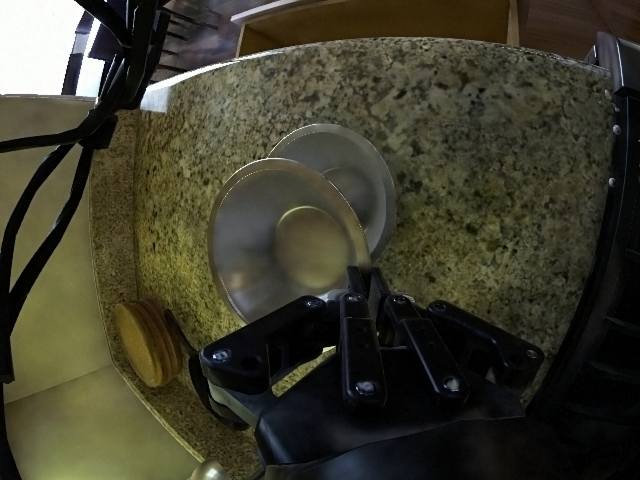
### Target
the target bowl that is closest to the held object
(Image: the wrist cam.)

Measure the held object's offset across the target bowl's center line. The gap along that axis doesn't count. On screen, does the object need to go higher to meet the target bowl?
Yes

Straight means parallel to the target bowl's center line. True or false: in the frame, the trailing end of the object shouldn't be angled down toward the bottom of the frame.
True

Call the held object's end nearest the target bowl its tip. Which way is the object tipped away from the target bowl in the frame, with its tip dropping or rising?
rising
